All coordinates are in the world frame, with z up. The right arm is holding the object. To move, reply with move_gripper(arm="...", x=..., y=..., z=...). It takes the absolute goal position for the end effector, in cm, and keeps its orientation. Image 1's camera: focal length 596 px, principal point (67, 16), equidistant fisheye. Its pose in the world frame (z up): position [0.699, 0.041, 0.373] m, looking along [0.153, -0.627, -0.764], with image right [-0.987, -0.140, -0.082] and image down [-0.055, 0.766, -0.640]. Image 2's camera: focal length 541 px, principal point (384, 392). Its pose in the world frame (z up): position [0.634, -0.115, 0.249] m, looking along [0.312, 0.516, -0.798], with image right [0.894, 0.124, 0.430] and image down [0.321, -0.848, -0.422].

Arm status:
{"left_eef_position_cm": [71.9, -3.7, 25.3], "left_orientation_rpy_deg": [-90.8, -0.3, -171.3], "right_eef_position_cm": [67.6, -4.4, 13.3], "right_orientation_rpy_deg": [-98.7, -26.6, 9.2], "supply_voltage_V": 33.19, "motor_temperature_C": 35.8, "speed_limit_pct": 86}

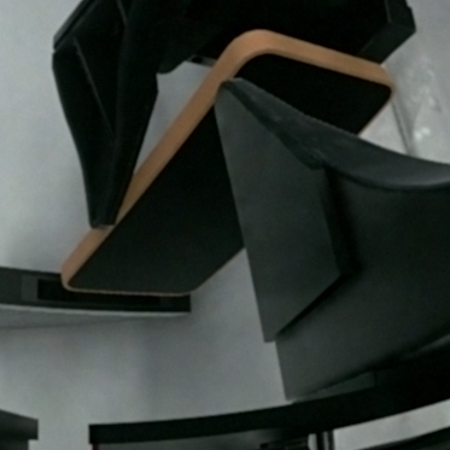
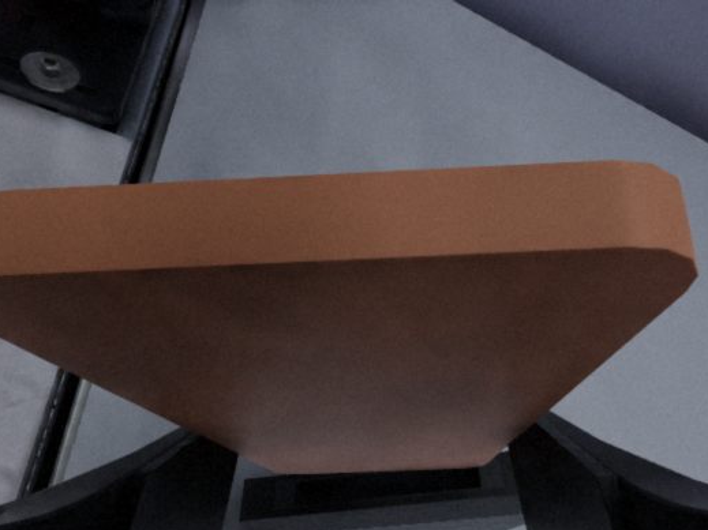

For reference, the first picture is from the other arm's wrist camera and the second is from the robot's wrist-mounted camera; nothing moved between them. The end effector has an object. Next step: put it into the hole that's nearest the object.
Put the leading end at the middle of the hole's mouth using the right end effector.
move_gripper(arm="right", x=68.9, y=-4.4, z=11.1)

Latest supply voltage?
33.19 V

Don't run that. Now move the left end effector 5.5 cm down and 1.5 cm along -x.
move_gripper(arm="left", x=70.4, y=-3.7, z=19.8)
